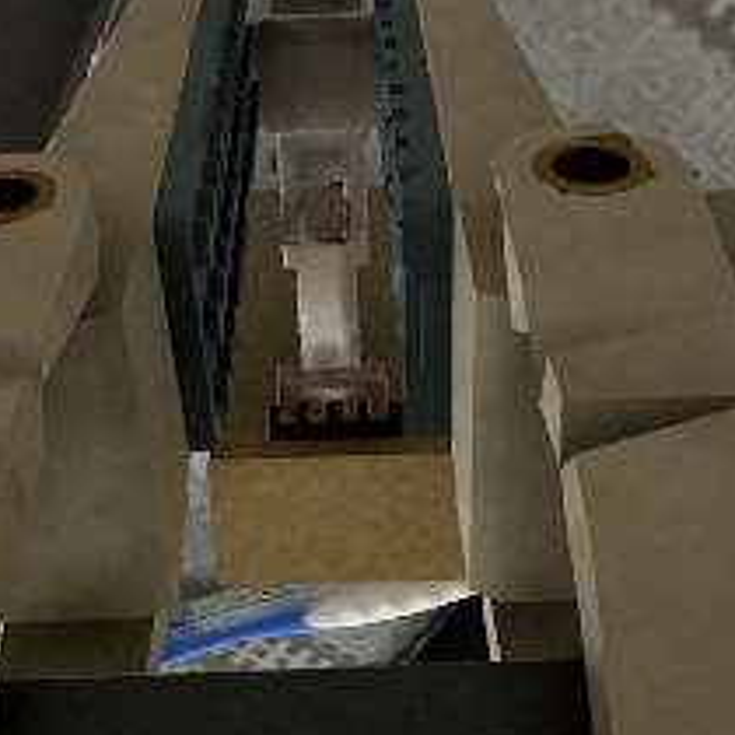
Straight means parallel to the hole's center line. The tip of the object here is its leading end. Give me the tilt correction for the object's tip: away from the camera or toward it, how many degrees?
Away from the camera, 6°
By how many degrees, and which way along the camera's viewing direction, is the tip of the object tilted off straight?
6° toward the camera
